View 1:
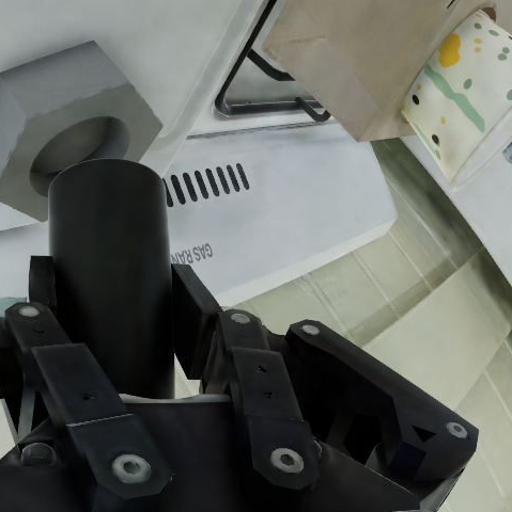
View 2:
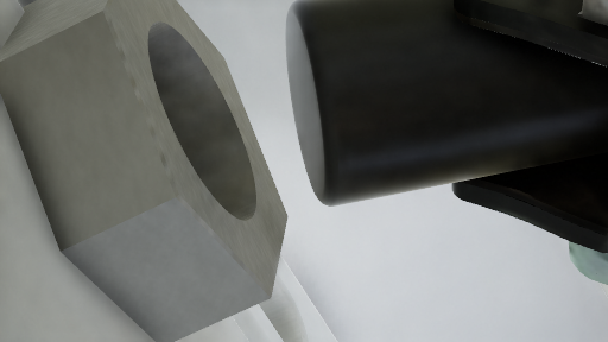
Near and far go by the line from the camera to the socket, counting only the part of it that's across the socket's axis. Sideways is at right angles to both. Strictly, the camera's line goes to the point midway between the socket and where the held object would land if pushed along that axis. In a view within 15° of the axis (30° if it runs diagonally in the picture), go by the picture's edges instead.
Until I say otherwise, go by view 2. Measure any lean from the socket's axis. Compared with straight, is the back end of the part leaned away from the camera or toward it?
Away from the camera

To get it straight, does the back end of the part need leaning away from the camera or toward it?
Toward the camera

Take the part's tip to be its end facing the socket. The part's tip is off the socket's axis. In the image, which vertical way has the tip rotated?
Up

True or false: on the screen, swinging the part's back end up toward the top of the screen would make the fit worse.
False

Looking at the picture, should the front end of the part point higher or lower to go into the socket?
lower

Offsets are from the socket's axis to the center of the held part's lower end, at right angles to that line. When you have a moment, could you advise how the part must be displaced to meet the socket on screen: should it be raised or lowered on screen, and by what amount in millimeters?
Raised, 6 mm

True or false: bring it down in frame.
False

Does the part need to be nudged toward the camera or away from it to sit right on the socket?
Away from it

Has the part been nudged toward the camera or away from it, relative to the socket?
Toward it
